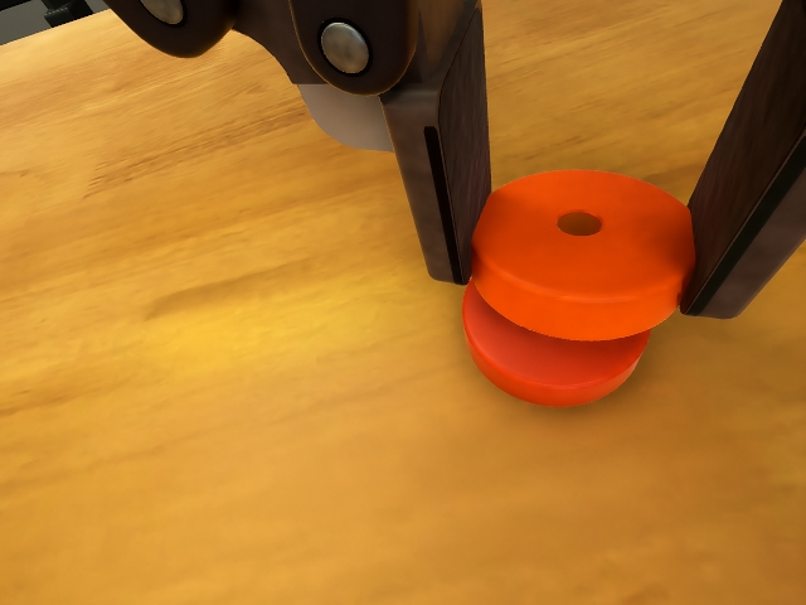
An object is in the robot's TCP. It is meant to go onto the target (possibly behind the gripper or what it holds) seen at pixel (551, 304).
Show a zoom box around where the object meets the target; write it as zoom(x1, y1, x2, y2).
zoom(330, 70, 780, 520)
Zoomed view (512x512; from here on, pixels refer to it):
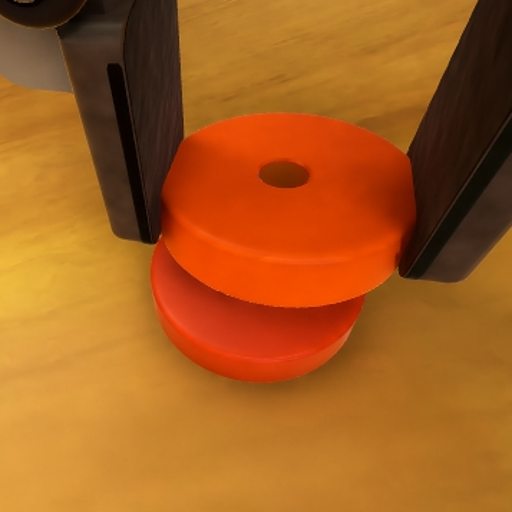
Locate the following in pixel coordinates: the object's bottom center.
(274, 222)
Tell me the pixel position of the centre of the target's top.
(252, 265)
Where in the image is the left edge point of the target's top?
(151, 251)
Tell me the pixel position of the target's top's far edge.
(265, 189)
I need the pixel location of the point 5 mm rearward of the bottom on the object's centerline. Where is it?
(279, 197)
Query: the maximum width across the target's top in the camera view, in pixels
219 px
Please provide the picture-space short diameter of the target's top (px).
171 px
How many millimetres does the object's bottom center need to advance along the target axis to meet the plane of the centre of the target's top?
10.4 mm
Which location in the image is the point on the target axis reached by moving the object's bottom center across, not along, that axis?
(257, 229)
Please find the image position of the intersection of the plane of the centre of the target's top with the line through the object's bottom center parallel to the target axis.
(268, 259)
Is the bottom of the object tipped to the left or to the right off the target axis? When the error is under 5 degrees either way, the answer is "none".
none
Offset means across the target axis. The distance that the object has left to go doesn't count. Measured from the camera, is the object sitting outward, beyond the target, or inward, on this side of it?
Outward
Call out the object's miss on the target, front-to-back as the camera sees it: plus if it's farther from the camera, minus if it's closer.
+1.8 mm
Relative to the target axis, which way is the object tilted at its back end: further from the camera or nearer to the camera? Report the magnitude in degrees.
Further, 11 degrees
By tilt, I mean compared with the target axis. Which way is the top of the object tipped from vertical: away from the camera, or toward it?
away
